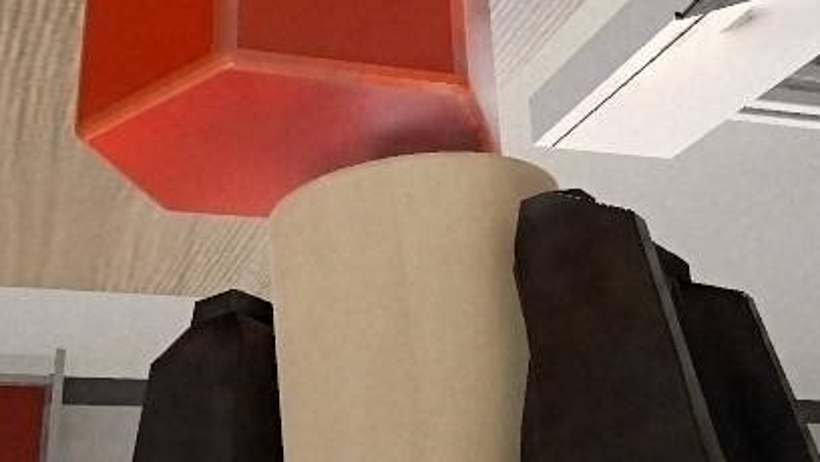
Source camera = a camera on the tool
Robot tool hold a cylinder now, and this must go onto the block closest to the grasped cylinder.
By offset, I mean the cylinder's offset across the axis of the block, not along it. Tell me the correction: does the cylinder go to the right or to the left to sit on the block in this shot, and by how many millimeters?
To the left, 11.0 millimeters
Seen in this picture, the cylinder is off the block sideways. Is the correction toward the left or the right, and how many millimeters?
Toward the left, 11.0 mm
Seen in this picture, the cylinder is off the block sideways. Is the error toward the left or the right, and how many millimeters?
Toward the right, 11.0 mm
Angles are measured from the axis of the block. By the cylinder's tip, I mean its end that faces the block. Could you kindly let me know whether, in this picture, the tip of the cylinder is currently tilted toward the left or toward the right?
The tip is tilted toward the left.
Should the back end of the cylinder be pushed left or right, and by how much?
Left, 4.5°
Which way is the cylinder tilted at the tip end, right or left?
Left
